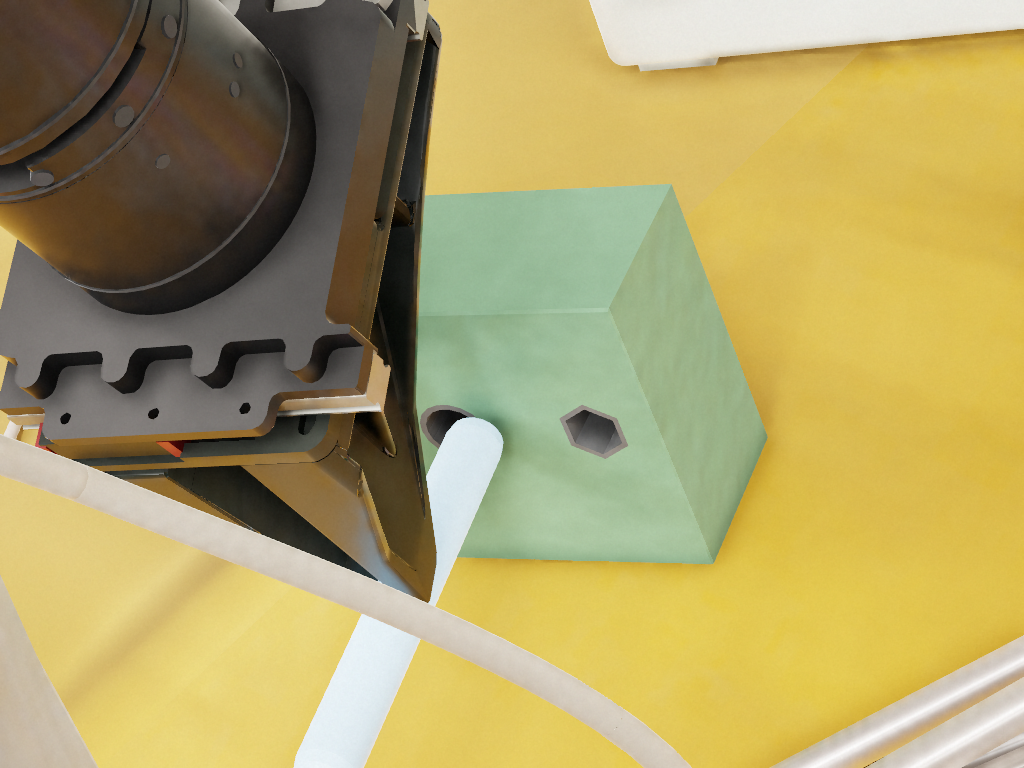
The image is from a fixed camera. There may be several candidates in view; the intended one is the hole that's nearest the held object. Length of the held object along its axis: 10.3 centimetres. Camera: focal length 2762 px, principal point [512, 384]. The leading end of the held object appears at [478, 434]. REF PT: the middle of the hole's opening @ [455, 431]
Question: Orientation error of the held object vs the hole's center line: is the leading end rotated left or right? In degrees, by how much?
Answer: 3 degrees left
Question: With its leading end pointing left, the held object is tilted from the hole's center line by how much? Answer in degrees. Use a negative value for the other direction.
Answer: 3
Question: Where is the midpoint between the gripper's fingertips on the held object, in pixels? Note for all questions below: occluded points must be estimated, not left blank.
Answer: [404, 546]
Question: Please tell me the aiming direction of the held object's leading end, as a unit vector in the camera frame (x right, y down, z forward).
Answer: [0.30, -0.68, 0.67]
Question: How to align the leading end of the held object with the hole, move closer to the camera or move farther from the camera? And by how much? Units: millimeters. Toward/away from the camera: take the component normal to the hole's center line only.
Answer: 7.7 mm farther
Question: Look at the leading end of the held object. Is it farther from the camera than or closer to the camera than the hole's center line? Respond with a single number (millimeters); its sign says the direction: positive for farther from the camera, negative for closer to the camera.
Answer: -7.7
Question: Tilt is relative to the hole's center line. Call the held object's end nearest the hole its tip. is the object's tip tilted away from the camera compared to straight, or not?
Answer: yes
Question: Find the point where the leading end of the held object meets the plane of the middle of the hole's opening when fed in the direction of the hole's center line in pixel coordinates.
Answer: [484, 422]
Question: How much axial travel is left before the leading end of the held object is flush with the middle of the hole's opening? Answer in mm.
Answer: 3.7 mm
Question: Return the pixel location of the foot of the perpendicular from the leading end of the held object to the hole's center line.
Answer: [449, 442]
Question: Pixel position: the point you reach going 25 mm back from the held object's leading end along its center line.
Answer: [443, 512]
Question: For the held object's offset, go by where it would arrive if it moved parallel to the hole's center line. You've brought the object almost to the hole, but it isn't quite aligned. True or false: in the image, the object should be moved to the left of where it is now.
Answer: True
